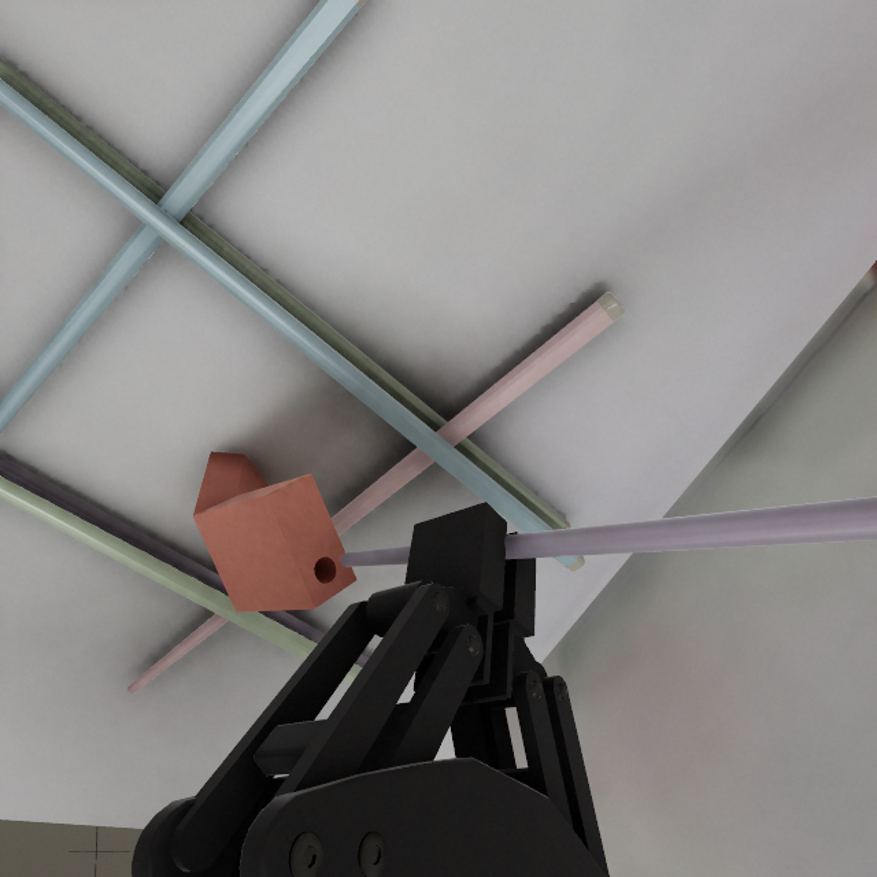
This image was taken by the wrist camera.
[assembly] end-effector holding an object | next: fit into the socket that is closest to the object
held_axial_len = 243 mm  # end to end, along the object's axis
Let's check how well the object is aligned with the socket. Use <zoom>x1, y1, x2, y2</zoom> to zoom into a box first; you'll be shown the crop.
<zoom>270, 480, 420, 630</zoom>
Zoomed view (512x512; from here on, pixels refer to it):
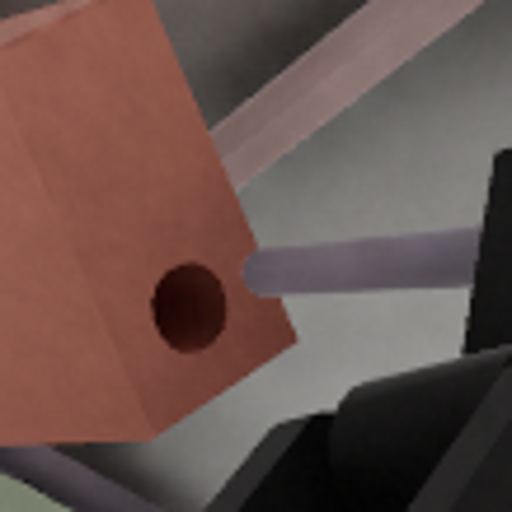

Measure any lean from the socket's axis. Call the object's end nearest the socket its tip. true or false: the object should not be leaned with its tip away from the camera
false

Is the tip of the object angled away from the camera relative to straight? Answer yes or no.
no

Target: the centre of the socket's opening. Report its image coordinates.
(190, 307)

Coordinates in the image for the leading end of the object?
(253, 272)

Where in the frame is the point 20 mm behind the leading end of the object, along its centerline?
(455, 257)

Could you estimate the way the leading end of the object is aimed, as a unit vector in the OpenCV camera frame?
[-0.76, 0.17, 0.63]

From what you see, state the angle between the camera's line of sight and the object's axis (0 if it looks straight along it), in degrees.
42°

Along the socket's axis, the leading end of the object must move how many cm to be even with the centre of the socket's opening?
0.83 cm

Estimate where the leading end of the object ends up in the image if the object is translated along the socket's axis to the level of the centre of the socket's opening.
(188, 280)

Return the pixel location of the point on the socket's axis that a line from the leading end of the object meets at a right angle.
(254, 300)
